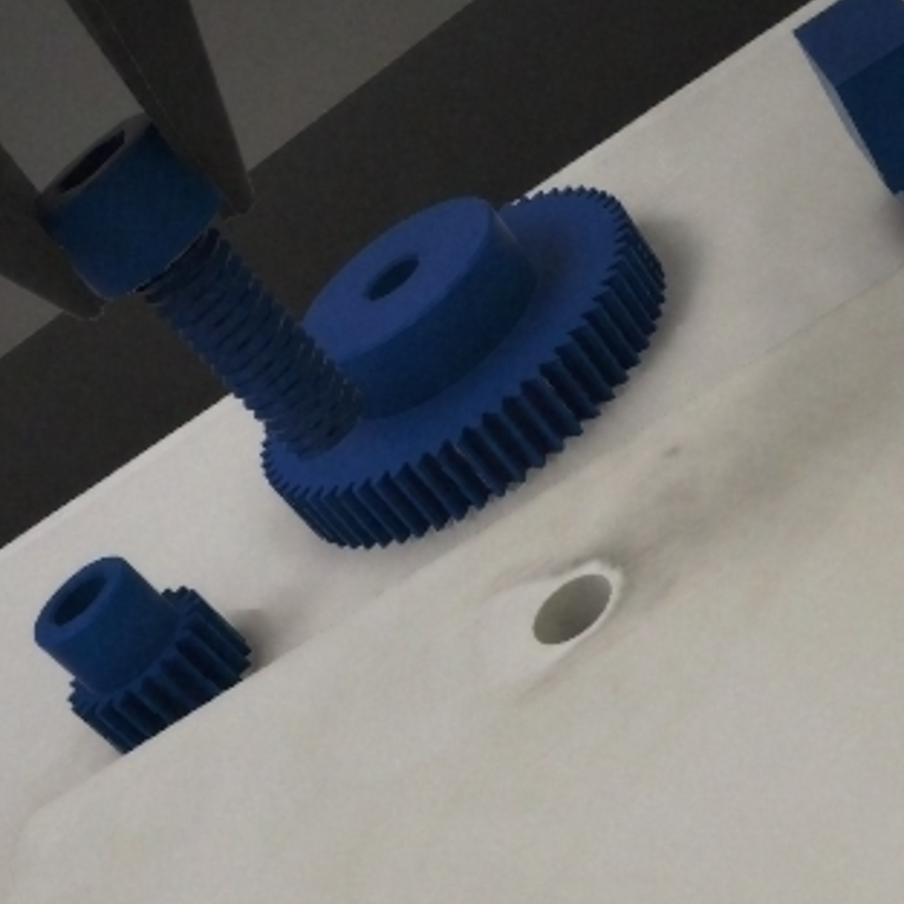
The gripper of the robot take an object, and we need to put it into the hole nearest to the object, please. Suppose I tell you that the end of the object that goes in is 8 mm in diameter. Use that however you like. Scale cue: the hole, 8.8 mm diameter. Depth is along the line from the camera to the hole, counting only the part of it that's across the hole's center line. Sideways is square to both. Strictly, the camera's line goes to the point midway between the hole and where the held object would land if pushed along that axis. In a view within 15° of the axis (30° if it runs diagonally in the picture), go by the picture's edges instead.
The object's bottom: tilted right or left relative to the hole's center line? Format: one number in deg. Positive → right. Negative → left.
1
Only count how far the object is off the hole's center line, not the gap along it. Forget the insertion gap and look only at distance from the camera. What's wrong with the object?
Too close to the camera.
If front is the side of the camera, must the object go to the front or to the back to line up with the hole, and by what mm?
To the back, 4.0 mm.
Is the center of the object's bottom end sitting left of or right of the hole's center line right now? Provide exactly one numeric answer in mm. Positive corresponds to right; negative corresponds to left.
-6.0
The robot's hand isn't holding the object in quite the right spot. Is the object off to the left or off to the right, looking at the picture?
It's off to the left.
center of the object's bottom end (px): (329, 427)
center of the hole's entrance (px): (571, 607)
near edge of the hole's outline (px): (588, 626)
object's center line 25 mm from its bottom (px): (116, 194)
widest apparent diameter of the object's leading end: 96 px
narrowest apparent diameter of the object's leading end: 35 px
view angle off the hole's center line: 58 degrees
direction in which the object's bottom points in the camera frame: [0.54, 0.63, 0.55]
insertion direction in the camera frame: [0.52, 0.63, 0.57]
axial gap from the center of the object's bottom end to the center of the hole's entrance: 31.9 mm
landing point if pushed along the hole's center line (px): (538, 665)
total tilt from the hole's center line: 2 degrees
